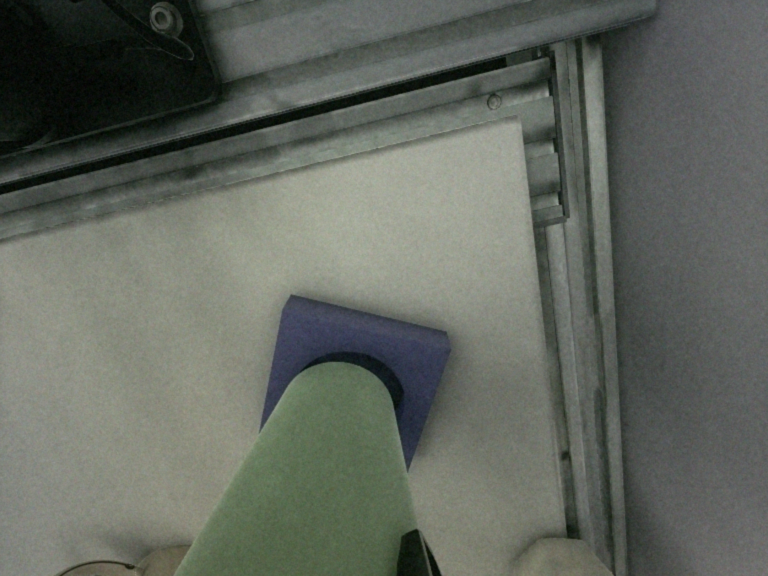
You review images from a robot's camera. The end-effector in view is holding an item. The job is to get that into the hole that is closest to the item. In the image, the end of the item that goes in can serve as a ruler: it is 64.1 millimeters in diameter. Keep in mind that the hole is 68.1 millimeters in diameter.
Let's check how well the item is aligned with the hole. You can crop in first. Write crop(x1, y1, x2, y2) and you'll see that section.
crop(160, 226, 510, 576)
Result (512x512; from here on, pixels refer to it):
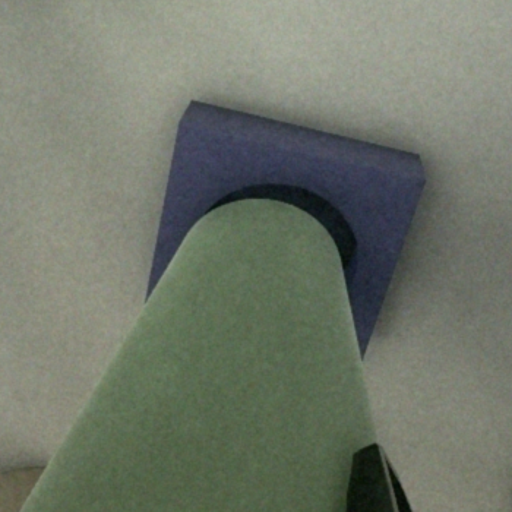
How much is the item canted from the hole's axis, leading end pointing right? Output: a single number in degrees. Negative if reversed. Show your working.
Leading end at [260, 266]
50 mm back along its center line: [243, 367]
If it were straight, that would be at [242, 367]
The difference has a component of 0.4 px right
At about 3.3 px/mm, that's 0.4 / 3.3 = 0.1 mm
Its tail end leans asin(0.1 / 50) = 0° that way
Answer: 0
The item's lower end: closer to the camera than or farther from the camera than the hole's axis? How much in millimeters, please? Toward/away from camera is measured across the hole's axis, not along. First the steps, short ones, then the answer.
Leading end at [260, 266], hole at [274, 257]
Gap along the axis ≈ 17.8 mm
Pushed straight in, it lands at [265, 239]
Its miss has a component of 15.7 px closer to the camera
Scale that way ≈ 2.08 px/mm
Offset = 15.7 / 2.08 = 7.5 mm
Answer: Closer, 7.5 mm
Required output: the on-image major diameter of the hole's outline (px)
166 px
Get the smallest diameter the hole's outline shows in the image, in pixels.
139 px
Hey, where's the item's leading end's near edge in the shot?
[271, 197]
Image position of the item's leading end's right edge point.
[339, 278]
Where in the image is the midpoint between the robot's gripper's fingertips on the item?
[382, 505]
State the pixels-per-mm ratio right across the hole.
2.4
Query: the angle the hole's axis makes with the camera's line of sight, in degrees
36°
